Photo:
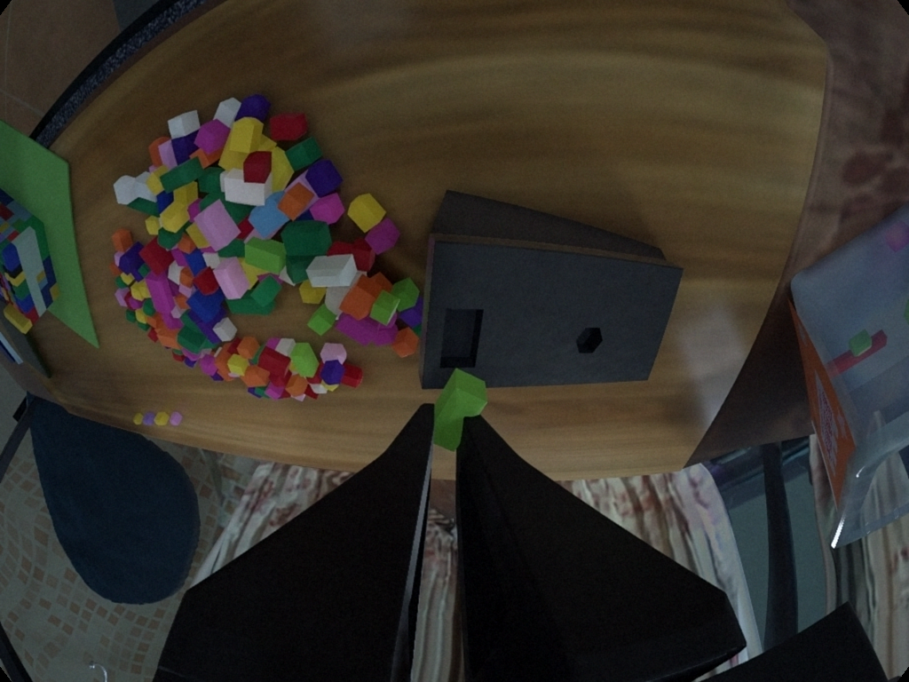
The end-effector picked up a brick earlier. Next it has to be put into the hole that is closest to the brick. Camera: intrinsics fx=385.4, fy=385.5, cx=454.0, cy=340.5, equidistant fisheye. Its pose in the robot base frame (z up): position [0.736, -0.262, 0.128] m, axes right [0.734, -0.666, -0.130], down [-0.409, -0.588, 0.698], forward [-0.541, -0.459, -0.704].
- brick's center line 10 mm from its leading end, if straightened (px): [463, 425]
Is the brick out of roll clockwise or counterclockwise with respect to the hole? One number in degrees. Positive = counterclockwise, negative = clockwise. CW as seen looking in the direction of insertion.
-22
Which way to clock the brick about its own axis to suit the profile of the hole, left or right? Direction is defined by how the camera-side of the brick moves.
left
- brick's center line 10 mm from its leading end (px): [454, 422]
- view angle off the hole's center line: 30 degrees
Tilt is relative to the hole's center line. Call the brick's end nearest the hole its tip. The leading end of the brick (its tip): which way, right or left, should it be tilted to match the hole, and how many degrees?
Left, 9°
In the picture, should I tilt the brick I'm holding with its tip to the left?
Yes
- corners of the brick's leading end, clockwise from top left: [455, 368], [484, 381], [454, 429], [426, 417]
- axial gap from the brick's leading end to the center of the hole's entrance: 20 mm
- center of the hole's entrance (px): [461, 339]
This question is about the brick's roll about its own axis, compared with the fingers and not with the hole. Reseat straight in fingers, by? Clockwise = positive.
-23°
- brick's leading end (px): [455, 400]
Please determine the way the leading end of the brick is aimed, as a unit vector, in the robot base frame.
[-0.34, -0.21, -0.92]
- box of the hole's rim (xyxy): [439, 308, 483, 368]
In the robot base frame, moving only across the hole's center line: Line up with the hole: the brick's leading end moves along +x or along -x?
+x
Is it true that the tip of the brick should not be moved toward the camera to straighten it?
No
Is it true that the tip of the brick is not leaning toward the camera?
Yes
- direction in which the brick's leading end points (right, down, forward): [0.01, -0.38, 0.93]
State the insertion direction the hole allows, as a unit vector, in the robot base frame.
[-0.43, 0.00, -0.90]
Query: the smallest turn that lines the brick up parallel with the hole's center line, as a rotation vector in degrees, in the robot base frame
[11, 5, -5]
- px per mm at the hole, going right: 3.5
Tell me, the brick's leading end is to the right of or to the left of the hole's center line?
left
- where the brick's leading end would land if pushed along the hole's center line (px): [441, 360]
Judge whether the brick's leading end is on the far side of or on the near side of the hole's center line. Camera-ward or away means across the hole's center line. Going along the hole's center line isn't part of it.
far side
